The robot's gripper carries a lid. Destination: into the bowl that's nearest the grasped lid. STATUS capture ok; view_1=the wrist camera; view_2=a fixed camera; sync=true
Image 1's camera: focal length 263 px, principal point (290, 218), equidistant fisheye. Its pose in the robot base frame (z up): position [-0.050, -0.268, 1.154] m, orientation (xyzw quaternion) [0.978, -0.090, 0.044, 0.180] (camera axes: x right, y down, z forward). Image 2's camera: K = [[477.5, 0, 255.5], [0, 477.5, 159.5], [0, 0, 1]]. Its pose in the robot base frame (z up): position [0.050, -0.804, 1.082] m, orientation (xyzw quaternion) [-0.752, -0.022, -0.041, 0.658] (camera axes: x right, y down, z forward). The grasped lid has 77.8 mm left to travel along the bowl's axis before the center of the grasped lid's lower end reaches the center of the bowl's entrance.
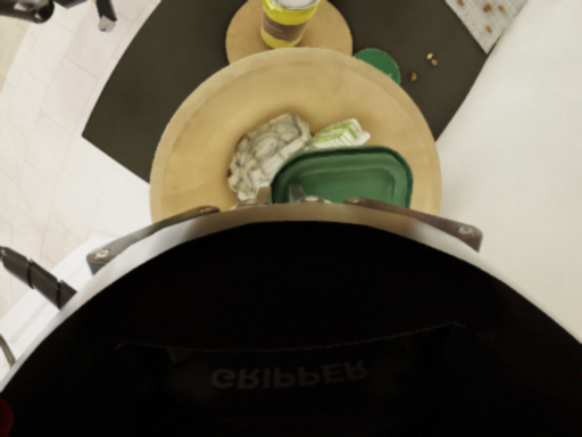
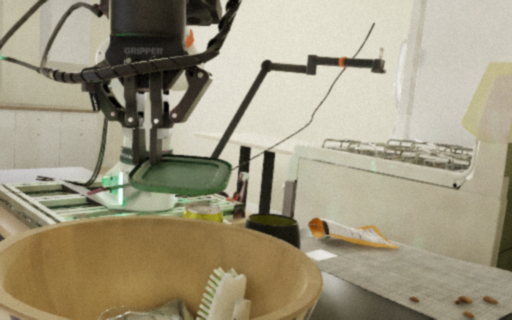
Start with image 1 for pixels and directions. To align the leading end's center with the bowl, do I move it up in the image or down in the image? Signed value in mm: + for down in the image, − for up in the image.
23
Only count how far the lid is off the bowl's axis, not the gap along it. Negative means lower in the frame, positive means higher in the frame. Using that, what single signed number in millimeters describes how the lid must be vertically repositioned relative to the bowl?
-23 mm
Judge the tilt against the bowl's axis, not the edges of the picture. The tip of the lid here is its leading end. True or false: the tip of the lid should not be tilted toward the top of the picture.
True
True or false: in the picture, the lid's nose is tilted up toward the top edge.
True
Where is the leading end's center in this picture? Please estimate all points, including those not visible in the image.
(342, 215)
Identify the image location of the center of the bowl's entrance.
(311, 210)
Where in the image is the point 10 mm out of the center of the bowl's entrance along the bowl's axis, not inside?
(313, 214)
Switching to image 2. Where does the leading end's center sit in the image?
(182, 176)
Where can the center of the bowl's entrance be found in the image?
(164, 257)
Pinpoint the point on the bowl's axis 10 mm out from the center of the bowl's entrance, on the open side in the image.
(164, 247)
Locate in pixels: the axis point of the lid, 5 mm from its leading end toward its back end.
(182, 171)
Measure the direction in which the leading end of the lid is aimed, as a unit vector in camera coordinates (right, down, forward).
[-0.06, 0.95, 0.31]
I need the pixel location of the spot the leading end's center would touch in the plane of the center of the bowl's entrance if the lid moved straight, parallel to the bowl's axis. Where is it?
(176, 251)
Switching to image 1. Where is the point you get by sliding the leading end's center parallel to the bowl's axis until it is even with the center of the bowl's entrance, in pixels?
(317, 187)
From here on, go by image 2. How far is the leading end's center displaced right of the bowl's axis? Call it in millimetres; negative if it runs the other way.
12
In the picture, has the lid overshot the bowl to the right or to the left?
It has overshot to the right.
